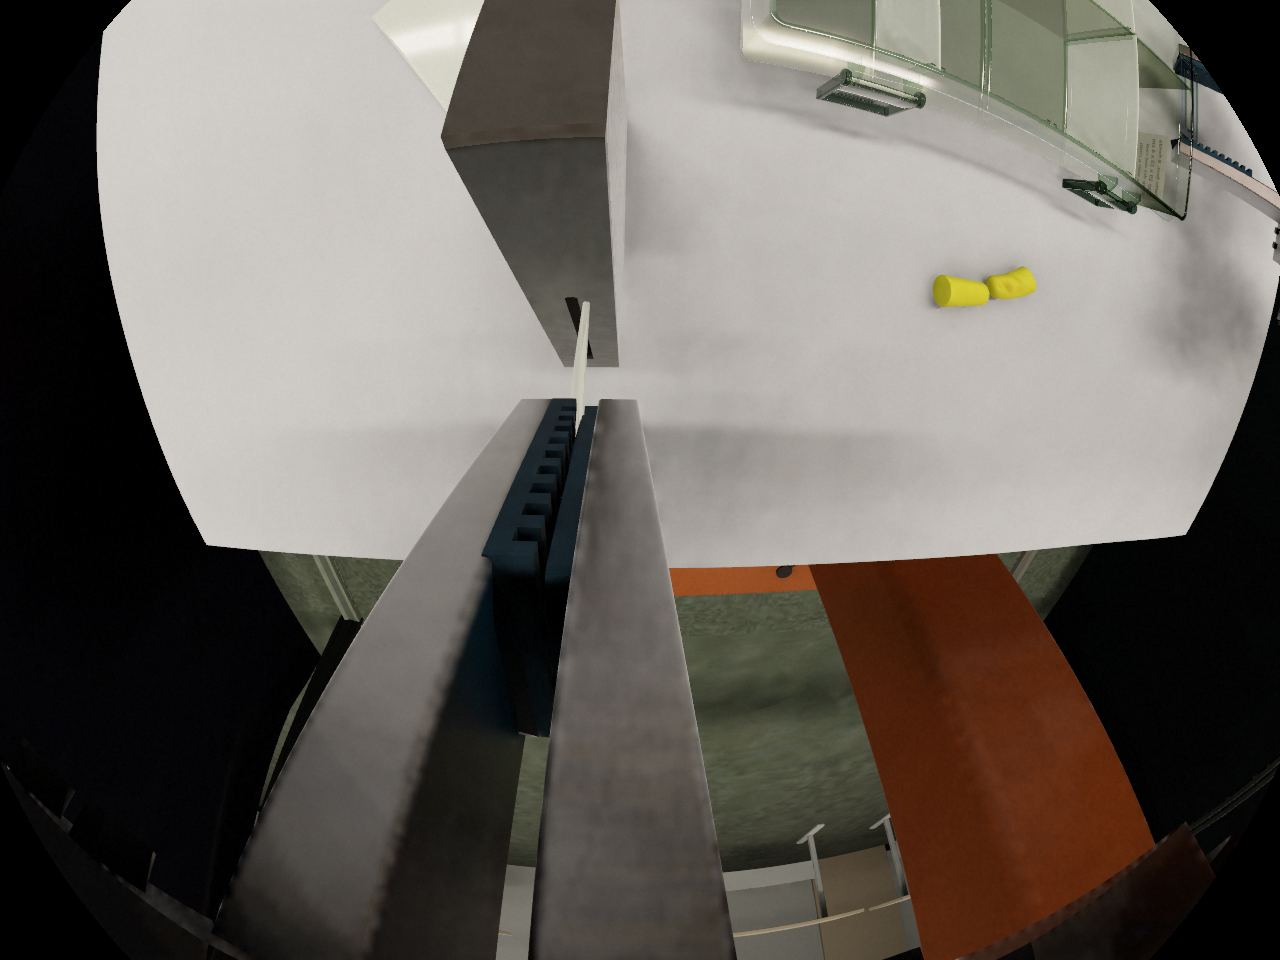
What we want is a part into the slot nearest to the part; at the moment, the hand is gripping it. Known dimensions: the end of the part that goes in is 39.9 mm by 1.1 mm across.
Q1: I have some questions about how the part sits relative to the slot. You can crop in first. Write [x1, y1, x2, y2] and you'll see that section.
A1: [440, 230, 660, 450]
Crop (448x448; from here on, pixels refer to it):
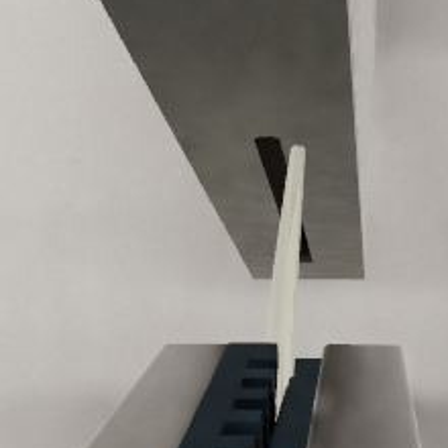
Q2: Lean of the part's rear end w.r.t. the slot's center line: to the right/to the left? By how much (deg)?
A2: left, 1 degree
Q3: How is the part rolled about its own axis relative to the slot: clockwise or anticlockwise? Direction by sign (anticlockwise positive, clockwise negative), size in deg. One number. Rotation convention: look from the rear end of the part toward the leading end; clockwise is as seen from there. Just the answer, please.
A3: -9
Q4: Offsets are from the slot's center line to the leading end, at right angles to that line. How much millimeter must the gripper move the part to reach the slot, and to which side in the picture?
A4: 0.6 mm to the right
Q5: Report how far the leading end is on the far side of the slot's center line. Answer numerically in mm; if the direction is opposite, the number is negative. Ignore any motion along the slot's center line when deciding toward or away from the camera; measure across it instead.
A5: -4.4
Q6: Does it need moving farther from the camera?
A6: Yes.
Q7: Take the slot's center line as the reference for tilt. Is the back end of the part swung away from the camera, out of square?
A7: No
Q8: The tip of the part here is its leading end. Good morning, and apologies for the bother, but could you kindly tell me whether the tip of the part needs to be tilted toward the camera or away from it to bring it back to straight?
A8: Toward
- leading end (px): [281, 250]
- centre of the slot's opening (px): [289, 212]
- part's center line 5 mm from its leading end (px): [278, 300]
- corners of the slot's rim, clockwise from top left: [253, 136], [278, 136], [313, 262], [296, 262]
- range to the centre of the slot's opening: 9.8 cm
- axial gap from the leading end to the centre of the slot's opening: 5.1 mm
